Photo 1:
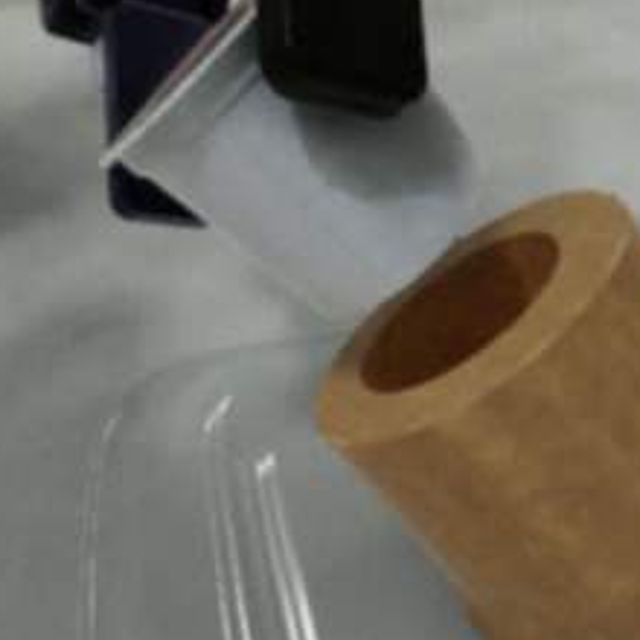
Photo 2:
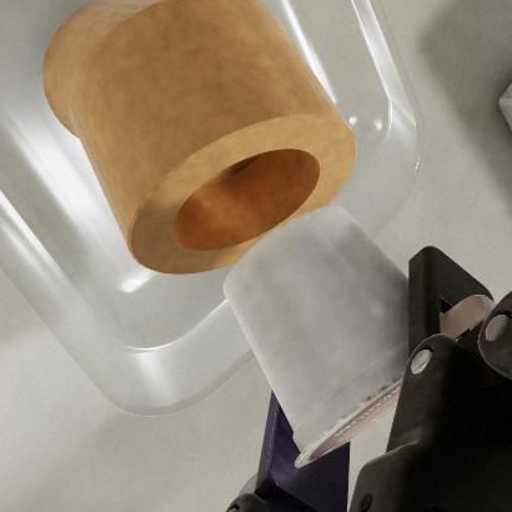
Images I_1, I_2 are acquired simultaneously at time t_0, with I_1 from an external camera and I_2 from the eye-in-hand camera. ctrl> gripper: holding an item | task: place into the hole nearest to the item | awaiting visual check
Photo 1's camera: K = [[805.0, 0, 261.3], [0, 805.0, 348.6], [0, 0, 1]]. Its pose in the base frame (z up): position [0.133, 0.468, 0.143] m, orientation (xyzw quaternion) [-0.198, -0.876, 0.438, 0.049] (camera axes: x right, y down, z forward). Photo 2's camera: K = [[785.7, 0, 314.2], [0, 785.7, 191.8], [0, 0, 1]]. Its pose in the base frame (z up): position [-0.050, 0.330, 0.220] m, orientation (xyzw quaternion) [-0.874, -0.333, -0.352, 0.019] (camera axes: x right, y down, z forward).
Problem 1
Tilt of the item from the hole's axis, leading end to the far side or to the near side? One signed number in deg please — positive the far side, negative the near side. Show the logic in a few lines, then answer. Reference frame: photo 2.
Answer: Leading end at [285, 251]
30 mm back along its center line: [355, 352]
If it were straight, that would be at [344, 357]
The difference has a component of 2.8 px to the far side
At about 1.11 px/mm, that's 2.8 / 1.11 = 2.5 mm
Its back end leans asin(2.5 / 30) = 5° that way, so its leading end points to the near side
So: -5
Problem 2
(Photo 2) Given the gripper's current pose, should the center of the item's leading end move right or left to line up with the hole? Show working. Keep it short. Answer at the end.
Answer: Leading end at [285, 251], hole at [248, 202]
Gap along the axis ≈ 17.1 mm
Pushed straight in, it lands at [256, 198]
Its miss has a component of 8.4 px right
Scale that way ≈ 3.92 px/mm
Offset = 8.4 / 3.92 = 2.1 mm
So: left
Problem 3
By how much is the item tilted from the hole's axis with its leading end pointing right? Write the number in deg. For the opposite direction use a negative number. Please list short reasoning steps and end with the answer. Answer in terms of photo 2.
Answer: Leading end at [285, 251]
30 mm back along its center line: [355, 352]
If it were straight, that would be at [344, 357]
The difference has a component of 12.3 px right
At about 4.33 px/mm, that's 12.3 / 4.33 = 2.8 mm
Its back end leans asin(2.8 / 30) = 5° that way, so its leading end points left
So: -5
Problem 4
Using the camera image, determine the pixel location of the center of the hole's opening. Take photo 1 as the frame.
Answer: [453, 310]
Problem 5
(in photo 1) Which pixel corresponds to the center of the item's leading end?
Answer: [398, 237]
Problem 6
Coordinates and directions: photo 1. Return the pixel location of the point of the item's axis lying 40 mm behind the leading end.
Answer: [229, 57]
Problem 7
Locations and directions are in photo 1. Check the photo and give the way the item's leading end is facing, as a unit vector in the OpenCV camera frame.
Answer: [0.70, 0.63, 0.33]
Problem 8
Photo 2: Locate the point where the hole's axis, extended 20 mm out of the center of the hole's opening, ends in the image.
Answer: [283, 266]
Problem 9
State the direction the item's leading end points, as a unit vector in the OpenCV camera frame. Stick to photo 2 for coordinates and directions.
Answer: [-0.55, -0.76, 0.35]
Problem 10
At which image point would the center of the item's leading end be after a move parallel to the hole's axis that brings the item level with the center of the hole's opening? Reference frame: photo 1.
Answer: [458, 311]
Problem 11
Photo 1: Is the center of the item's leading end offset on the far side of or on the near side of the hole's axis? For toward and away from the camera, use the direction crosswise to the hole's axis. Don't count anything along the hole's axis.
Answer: near side
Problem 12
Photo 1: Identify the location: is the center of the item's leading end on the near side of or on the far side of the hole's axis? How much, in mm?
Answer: near side, 2.1 mm
